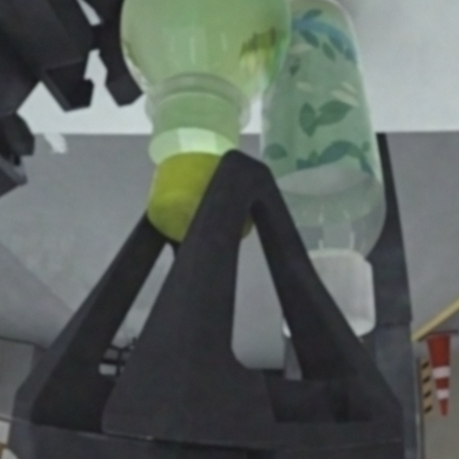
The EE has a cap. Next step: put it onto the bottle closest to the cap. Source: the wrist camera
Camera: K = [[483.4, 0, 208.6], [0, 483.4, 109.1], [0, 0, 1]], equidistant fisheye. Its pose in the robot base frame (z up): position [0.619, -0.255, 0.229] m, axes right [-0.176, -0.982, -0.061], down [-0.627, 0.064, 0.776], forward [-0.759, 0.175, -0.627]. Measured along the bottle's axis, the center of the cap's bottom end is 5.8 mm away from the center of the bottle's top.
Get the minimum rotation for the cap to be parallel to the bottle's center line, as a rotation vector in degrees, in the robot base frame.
[4, -4, 0]
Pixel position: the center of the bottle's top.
[193, 154]
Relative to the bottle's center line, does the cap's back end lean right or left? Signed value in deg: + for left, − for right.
4.8
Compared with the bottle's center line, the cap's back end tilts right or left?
left
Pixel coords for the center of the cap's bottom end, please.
[206, 183]
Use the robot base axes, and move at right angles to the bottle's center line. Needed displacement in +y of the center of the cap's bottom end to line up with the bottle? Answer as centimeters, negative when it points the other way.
0.30
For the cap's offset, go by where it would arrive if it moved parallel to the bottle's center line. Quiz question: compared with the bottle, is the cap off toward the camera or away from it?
Away from it
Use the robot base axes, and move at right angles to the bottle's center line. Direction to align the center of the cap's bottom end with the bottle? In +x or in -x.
+x
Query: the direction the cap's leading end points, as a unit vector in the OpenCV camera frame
[0.14, -0.74, 0.66]
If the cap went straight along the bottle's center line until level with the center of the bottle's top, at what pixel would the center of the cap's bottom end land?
[207, 166]
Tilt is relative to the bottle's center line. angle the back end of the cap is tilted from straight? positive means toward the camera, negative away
+2.6°
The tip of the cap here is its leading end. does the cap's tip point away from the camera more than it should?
yes
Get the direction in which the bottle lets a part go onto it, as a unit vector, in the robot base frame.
[0.00, 0.00, -1.00]
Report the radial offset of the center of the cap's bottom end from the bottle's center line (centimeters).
0.70 cm
